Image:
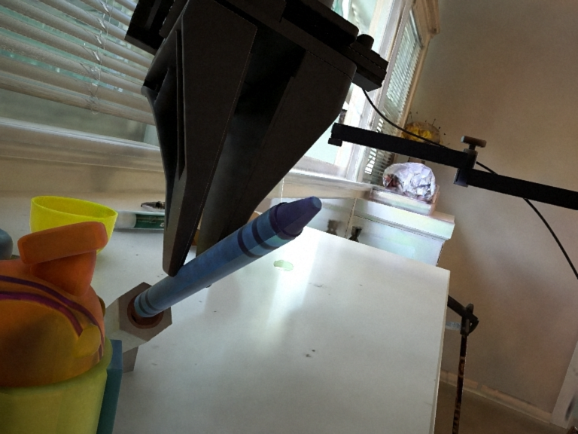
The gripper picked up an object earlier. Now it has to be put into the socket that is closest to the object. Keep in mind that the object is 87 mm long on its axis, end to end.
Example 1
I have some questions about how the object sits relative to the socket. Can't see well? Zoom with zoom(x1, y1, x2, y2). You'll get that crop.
zoom(110, 240, 210, 340)
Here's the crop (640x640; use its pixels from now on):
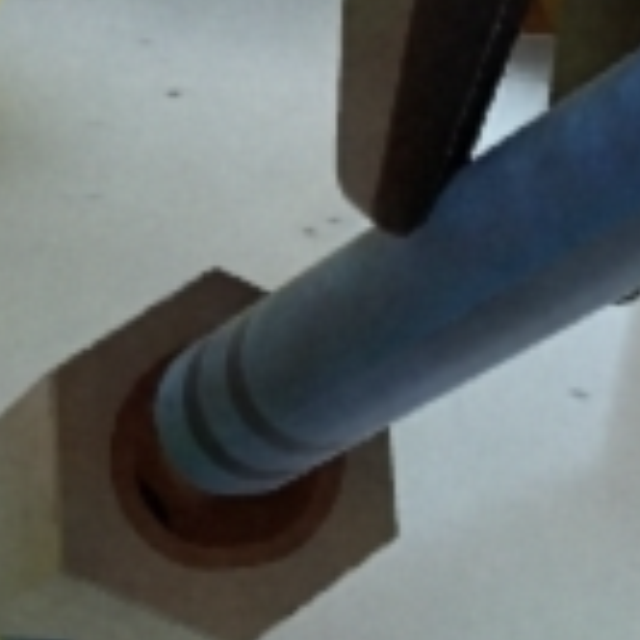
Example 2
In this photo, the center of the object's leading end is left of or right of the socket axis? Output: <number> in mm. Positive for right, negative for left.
-0.9
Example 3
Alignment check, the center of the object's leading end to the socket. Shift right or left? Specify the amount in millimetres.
0.9 mm right
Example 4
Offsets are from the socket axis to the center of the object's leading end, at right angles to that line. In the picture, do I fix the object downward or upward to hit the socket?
Fix it downward in the picture.
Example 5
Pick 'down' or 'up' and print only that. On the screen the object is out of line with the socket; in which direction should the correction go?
down
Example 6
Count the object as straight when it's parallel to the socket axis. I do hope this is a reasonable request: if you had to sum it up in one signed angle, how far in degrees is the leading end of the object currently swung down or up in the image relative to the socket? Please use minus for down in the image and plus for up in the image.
-4.1°
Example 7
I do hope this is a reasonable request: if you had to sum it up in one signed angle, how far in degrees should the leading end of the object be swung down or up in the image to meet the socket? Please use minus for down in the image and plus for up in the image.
+4.1°
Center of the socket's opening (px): (230, 454)
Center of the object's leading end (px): (233, 416)
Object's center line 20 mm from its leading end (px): (399, 316)
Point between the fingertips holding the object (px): (472, 243)
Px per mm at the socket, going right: 18.8
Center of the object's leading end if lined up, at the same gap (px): (246, 443)
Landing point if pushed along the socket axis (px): (217, 428)
